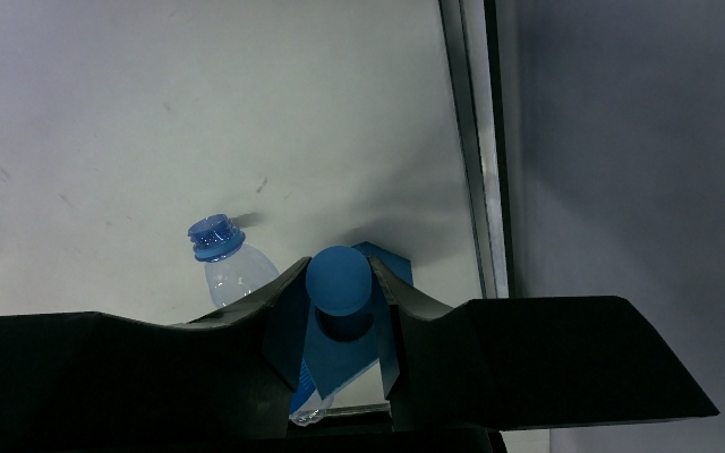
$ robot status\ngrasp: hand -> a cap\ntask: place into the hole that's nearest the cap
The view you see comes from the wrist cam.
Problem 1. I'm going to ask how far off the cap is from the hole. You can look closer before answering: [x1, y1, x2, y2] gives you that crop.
[260, 210, 430, 380]
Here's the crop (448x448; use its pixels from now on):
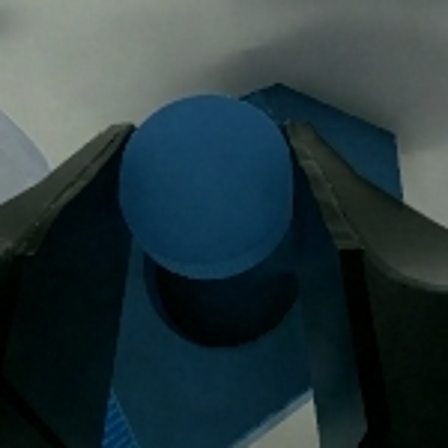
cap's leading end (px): (211, 193)
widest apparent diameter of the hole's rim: 175 px
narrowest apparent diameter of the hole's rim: 160 px
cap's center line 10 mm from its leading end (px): (205, 176)
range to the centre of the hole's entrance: 15.9 cm
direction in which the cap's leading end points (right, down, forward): [0.03, 0.49, 0.87]
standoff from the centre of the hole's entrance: 2.21 cm
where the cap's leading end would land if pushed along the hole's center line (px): (239, 216)
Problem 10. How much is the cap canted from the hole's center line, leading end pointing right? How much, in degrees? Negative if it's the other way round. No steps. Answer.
-11
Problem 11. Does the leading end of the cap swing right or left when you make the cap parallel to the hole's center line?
right
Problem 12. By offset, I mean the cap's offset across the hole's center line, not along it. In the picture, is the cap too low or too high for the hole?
It's too high in the picture.
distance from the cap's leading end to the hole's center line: 0.93 cm
